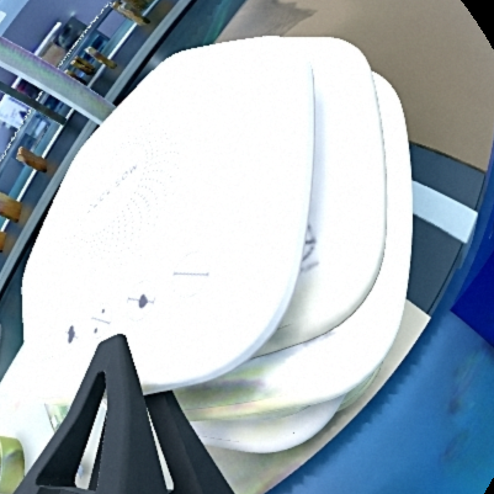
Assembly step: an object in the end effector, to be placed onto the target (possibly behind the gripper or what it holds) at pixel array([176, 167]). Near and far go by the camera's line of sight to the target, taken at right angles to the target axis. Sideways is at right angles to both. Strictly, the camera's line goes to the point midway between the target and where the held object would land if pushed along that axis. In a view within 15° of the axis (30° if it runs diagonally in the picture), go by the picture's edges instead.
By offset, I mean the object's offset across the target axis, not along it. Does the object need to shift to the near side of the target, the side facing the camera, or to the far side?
near
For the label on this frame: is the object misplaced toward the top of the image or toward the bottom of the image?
Bottom
